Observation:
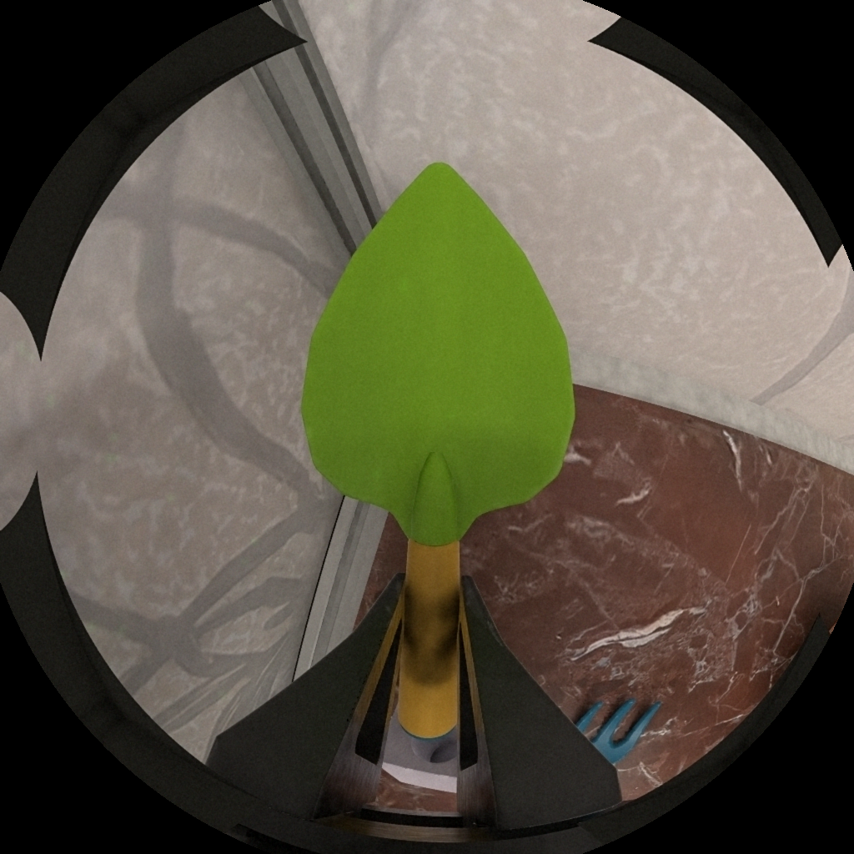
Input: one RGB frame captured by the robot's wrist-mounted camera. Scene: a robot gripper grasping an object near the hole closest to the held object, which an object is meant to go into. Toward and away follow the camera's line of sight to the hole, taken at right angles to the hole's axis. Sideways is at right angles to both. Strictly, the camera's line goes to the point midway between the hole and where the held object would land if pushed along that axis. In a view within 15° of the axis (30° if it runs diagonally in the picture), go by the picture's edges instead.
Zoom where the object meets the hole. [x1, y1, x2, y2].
[260, 530, 520, 790]
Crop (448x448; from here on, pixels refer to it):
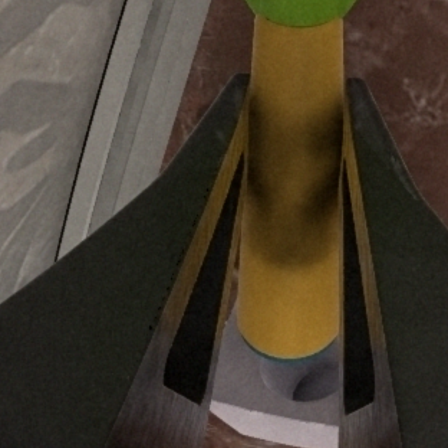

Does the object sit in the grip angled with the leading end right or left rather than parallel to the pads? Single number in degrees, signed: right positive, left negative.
1

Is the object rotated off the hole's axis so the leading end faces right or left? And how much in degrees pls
Left, 15 deg

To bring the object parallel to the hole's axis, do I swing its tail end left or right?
Left

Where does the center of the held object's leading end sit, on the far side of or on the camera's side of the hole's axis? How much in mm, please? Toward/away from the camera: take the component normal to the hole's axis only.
Far side, 3.1 mm

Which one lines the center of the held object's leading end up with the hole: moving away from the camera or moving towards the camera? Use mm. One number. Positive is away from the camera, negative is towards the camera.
-3.1

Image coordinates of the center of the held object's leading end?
[288, 326]

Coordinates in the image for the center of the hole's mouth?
[307, 361]

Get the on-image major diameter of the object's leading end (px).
98 px

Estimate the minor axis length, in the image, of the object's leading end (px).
74 px

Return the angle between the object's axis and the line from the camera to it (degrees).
29 deg

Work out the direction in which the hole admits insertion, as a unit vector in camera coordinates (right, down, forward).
[0.25, 0.95, 0.17]

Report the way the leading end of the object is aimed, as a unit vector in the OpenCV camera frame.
[-0.01, 0.99, 0.13]

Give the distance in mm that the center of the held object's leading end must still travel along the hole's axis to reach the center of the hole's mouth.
21.5 mm

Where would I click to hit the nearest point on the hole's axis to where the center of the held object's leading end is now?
[289, 335]

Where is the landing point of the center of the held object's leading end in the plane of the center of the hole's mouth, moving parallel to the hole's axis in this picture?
[307, 352]
